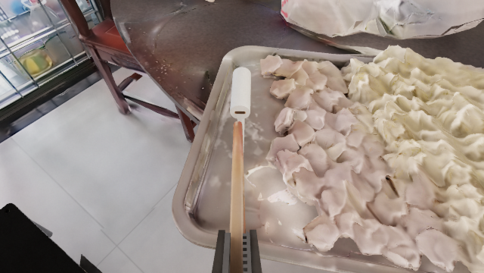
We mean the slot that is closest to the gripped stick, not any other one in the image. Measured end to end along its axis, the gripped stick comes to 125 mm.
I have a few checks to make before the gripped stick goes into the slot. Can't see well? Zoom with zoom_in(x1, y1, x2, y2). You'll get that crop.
zoom_in(200, 80, 300, 180)
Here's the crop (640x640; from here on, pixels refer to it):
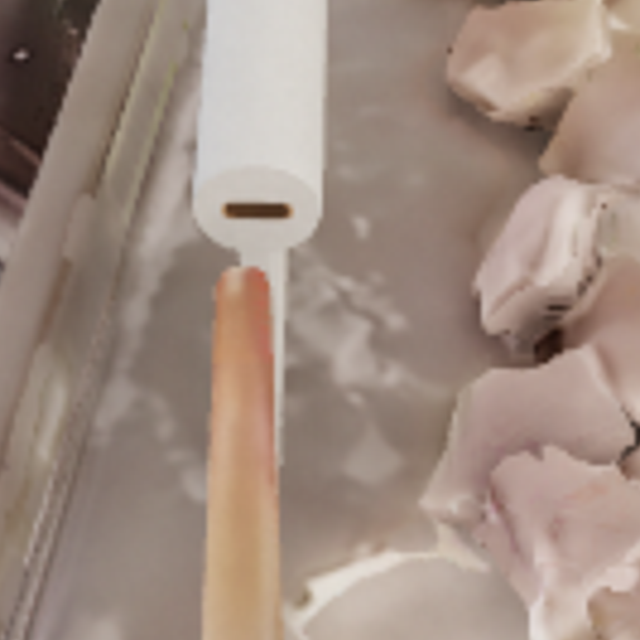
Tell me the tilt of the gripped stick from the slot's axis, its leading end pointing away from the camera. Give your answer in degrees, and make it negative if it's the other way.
9
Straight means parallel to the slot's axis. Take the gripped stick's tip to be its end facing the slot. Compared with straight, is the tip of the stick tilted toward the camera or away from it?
The tip is tilted 9° away from the camera.
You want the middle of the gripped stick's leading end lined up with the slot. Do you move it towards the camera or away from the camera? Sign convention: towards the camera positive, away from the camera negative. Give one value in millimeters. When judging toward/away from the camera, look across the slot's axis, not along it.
3.6
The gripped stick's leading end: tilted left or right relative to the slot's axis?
left
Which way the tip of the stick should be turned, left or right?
It should be turned to the right.
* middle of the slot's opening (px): x=257, y=210
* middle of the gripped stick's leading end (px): x=243, y=272
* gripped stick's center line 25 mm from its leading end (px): x=243, y=412
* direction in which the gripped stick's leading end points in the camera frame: [-0.01, -0.69, 0.72]
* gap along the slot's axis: 7.4 mm
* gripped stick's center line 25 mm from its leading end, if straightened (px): x=235, y=433
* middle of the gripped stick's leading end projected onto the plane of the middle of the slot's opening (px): x=246, y=229
